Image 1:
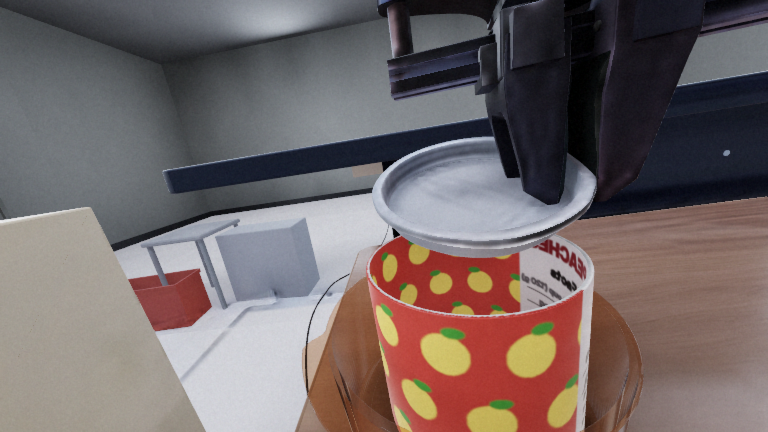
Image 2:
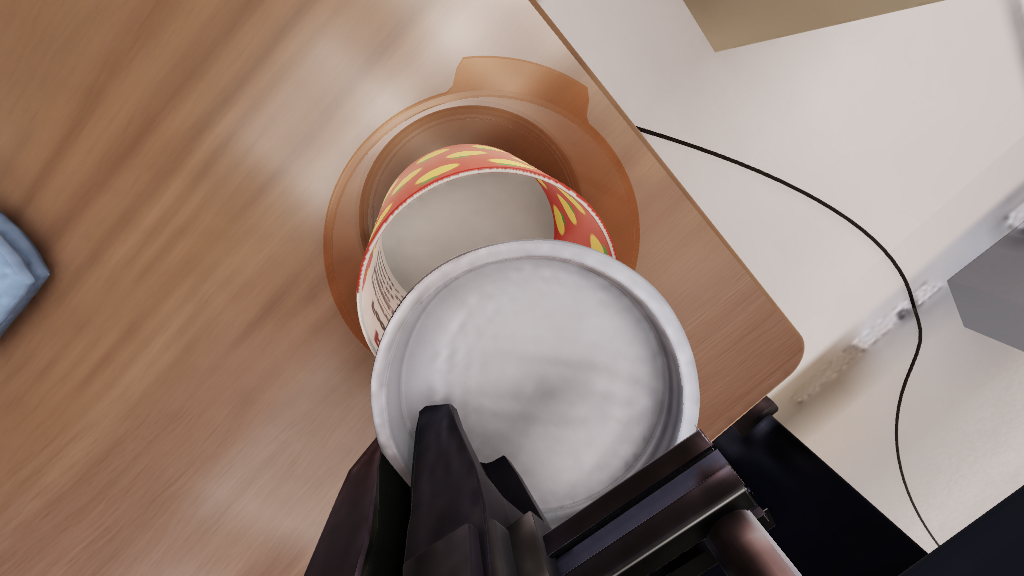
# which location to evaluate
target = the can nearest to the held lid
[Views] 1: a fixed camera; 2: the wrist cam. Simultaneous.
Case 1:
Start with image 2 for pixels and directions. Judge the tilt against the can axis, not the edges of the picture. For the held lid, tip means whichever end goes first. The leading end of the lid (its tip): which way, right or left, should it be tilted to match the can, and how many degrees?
Left, 6°

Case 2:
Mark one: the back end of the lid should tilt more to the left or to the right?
right

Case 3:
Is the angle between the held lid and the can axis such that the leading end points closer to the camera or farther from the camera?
farther

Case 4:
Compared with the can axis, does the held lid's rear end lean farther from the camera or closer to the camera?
closer

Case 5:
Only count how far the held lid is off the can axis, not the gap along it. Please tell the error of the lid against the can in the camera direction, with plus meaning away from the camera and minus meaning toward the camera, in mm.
+16 mm
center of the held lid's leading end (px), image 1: (469,198)
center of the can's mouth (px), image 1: (464,252)
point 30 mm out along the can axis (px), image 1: (456,154)
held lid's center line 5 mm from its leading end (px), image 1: (469,185)
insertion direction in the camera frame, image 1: [0.15, 0.96, 0.25]
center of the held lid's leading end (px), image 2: (531,386)
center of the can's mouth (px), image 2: (495,302)
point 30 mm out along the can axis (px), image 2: (523,375)
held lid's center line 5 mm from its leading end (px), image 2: (532,394)
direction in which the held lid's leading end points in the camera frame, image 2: [0.01, -0.14, 0.99]
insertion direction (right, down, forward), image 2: [-0.19, -0.39, 0.90]
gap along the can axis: 14 mm
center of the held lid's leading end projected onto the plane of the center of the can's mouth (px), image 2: (518,354)
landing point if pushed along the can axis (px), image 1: (471,234)

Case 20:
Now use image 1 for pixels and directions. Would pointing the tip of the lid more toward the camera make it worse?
No

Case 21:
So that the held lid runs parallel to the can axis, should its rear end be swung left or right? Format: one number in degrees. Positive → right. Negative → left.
-2

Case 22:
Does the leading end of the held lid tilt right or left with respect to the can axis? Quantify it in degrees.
left, 2°
